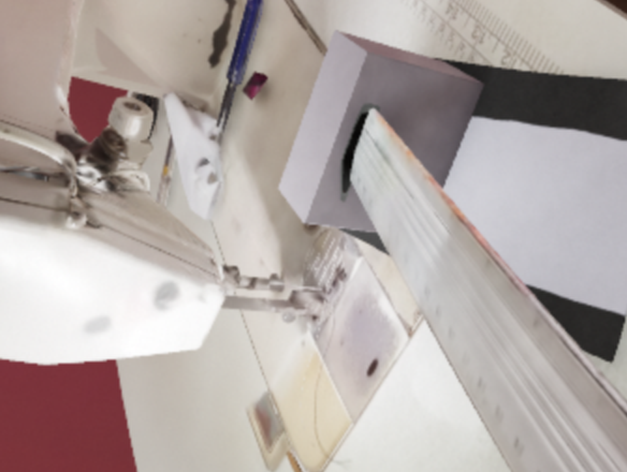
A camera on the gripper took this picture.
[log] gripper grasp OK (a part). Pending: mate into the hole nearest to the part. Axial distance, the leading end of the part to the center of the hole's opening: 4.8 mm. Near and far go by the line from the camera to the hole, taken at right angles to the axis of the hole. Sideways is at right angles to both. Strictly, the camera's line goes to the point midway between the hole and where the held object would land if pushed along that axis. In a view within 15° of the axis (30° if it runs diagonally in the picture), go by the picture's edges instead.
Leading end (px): [360, 143]
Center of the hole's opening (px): [353, 153]
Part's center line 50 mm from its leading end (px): [391, 191]
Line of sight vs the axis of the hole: 35.0°
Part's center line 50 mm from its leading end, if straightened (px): [426, 203]
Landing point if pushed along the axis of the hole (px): [355, 138]

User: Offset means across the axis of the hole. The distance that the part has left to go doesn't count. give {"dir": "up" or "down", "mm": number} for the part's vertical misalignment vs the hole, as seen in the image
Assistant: {"dir": "up", "mm": 4.5}

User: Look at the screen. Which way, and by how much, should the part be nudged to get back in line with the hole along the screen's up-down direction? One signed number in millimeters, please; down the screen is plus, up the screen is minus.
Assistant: +4.5 mm

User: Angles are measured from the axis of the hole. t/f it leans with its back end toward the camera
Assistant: true

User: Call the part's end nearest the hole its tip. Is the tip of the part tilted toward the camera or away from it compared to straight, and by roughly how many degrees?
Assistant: Away from the camera, 14.1°
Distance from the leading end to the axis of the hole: 6.2 mm
